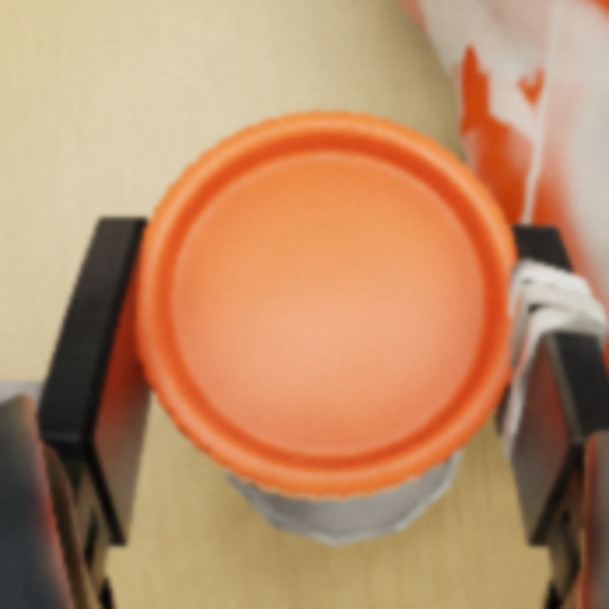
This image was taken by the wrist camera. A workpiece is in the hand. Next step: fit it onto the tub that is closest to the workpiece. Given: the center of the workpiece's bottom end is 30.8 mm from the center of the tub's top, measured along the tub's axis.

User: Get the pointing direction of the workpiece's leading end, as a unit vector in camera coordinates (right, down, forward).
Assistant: [-0.05, 0.25, 0.97]
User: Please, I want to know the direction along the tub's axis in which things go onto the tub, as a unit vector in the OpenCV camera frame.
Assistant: [-0.02, 0.01, 1.00]
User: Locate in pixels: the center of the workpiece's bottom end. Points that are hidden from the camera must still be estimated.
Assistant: (327, 308)
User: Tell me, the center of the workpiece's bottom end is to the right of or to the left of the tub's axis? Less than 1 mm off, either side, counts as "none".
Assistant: Left
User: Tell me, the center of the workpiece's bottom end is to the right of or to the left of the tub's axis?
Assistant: Left
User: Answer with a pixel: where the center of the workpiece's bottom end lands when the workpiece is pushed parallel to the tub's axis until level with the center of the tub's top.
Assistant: (329, 307)
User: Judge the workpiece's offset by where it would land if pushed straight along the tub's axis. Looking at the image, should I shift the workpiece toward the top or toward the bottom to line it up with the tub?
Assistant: Shift it toward the bottom of the image.
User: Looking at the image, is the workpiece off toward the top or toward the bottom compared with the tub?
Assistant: It's off toward the top of the image.
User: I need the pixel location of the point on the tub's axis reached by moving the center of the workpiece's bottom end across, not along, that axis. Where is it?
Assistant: (342, 452)
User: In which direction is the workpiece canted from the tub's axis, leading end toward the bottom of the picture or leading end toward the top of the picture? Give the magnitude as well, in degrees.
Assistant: Down, 14 degrees
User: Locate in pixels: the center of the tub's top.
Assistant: (341, 420)
